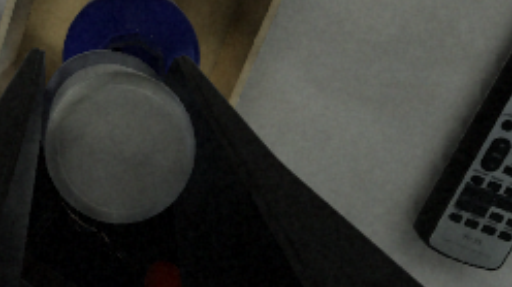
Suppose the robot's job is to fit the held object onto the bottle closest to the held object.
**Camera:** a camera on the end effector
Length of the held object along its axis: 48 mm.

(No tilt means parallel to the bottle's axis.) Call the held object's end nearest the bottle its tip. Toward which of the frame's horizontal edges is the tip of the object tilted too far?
Toward the bottom edge

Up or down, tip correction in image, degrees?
Up 11.5°

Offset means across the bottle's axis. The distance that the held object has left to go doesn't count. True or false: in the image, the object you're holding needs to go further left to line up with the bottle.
False

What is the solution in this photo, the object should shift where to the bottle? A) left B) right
B

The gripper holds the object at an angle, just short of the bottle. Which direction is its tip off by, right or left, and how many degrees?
Left, 7.4 degrees
